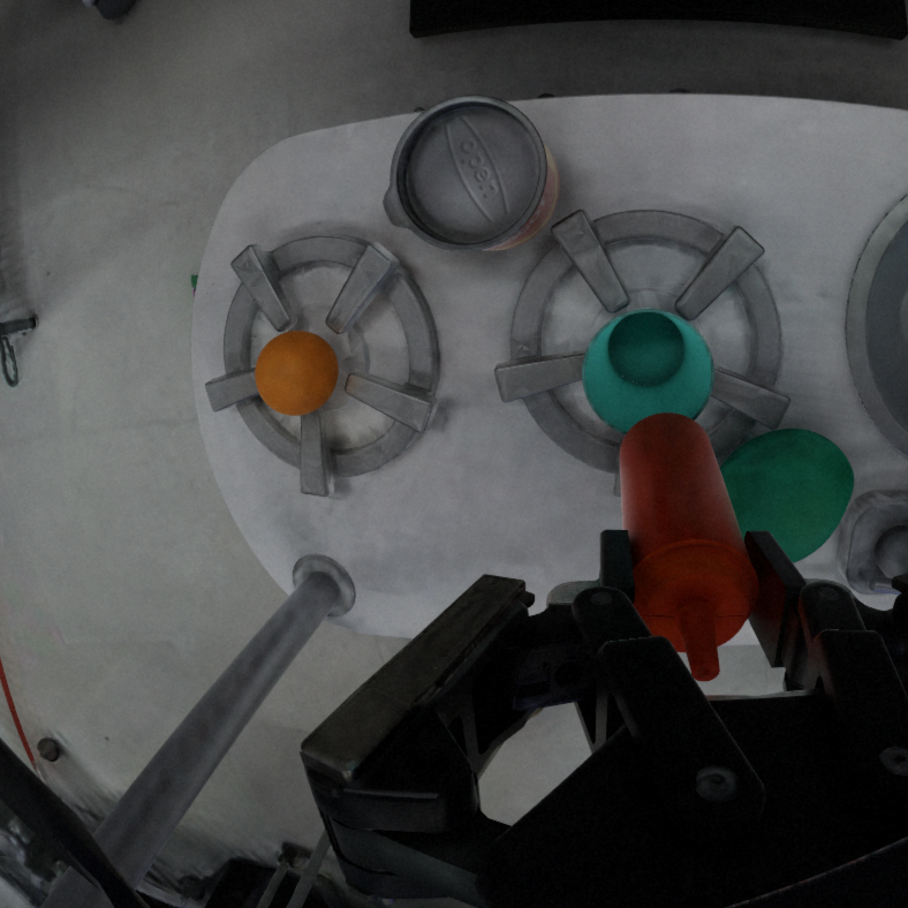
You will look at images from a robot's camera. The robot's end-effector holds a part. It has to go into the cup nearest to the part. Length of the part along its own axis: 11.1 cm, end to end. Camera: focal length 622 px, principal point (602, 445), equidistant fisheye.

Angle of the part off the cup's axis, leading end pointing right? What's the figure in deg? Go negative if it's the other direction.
-3

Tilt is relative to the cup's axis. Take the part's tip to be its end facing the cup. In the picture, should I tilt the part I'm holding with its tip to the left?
No

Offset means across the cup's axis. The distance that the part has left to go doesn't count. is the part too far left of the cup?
no

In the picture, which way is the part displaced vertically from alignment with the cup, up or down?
Down

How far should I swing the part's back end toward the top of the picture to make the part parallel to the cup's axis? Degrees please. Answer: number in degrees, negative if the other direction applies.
7

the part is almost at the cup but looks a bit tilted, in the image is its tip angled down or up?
its tip is angled up.
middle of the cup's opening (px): (648, 375)
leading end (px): (665, 454)
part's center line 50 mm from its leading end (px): (679, 526)
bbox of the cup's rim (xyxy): [585, 312, 711, 436]
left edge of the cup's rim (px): (584, 374)
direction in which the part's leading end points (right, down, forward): [0.01, -0.42, 0.91]
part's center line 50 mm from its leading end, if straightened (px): (672, 508)
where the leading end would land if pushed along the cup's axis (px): (665, 452)
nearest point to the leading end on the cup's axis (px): (648, 376)
